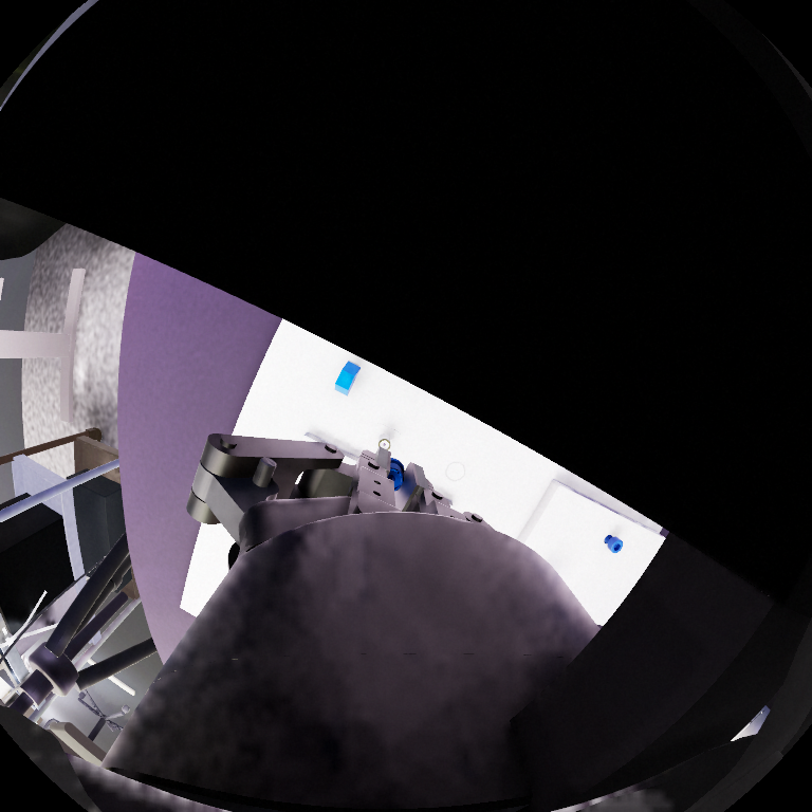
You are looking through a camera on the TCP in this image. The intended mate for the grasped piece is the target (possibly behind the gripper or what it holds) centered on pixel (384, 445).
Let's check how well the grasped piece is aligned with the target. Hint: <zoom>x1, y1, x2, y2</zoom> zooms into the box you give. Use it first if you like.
<zoom>340, 410, 450, 520</zoom>
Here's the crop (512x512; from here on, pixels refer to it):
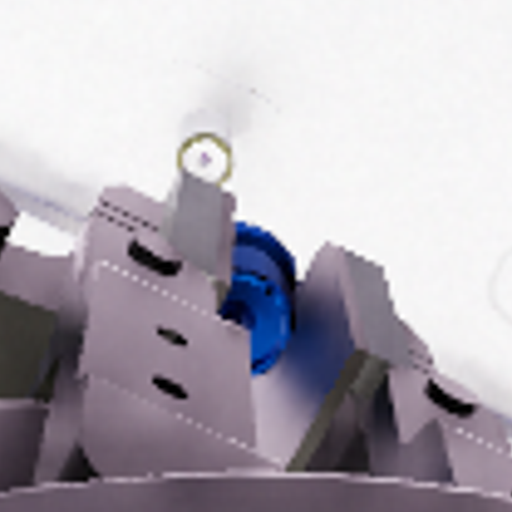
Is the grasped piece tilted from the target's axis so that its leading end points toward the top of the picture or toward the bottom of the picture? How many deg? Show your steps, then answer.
Leading end at (239, 276)
10 mm back along its center line: (236, 308)
If it were straight, that would be at (241, 303)
The difference has a component of 5.0 px toward the bottom of the picture
At about 8.53 px/mm, that's 5.0 / 8.53 = 0.6 mm
Its tail end leans asin(0.6 / 10) = 3° that way, so its leading end points toward the top of the picture
=> 3° up
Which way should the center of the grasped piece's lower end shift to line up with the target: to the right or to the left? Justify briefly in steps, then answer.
Leading end at (239, 276), target at (204, 163)
Gap along the axis ≈ 37.7 mm
Pushed straight on, it lands at (234, 194)
Its miss has a component of 29.5 px to the right
Scale that way ≈ 7.24 px/mm
Offset = 29.5 / 7.24 = 4.1 mm
=> left
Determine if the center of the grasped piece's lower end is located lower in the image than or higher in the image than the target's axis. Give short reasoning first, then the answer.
Leading end at (239, 276), target at (204, 163)
Gap along the axis ≈ 37.7 mm
Pushed straight on, it lands at (234, 194)
Its miss has a component of 31.4 px toward the bottom of the picture
Scale that way ≈ 7.01 px/mm
Offset = 31.4 / 7.01 = 4.5 mm
=> lower
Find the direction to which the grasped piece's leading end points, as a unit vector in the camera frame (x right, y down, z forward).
[-0.01, -0.18, 0.98]
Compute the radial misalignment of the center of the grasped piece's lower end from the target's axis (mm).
6.1
